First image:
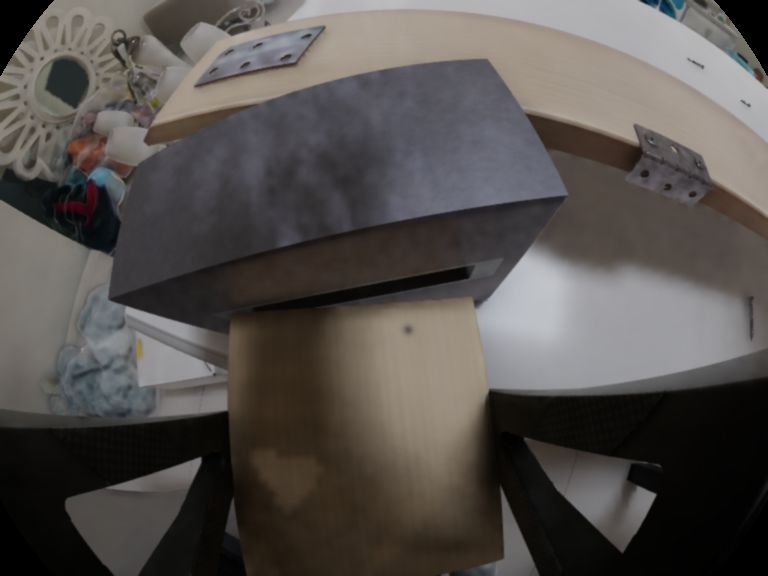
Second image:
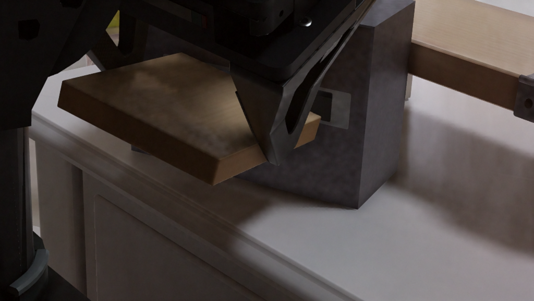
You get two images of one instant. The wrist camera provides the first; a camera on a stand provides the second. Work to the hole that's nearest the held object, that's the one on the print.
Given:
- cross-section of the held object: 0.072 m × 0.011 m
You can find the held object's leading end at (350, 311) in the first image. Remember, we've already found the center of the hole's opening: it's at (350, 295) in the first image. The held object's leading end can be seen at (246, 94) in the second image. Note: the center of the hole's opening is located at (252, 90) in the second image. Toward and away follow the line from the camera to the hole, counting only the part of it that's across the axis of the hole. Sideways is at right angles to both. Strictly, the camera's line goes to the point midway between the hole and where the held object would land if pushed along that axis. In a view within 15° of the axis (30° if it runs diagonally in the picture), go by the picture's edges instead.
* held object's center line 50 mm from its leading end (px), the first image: (364, 484)
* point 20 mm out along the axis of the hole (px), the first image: (359, 362)
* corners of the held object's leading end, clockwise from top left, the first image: (230, 312), (472, 295), (462, 308), (243, 323)
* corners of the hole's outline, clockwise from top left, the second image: (179, 59), (332, 93), (330, 122), (178, 87)
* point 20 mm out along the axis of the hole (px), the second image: (230, 104)
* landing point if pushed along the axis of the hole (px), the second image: (251, 91)
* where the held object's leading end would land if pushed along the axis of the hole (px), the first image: (348, 296)
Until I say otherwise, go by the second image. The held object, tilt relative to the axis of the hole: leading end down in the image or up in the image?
down
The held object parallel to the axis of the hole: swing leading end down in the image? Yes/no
no
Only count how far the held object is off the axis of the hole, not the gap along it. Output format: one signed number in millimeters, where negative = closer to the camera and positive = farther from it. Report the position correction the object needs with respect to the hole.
-0.9
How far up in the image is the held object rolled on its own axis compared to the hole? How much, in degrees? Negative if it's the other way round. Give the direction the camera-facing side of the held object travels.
-11
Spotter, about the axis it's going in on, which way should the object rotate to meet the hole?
Counterclockwise
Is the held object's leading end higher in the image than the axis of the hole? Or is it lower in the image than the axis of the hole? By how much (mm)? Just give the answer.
lower, 0.2 mm
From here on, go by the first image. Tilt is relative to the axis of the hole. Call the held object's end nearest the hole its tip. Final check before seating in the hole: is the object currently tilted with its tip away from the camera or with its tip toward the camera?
It is tilted with its tip 6° away from the camera.
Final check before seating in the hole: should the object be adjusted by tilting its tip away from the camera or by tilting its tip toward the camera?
It should be adjusted by tilting its tip 6° toward the camera.
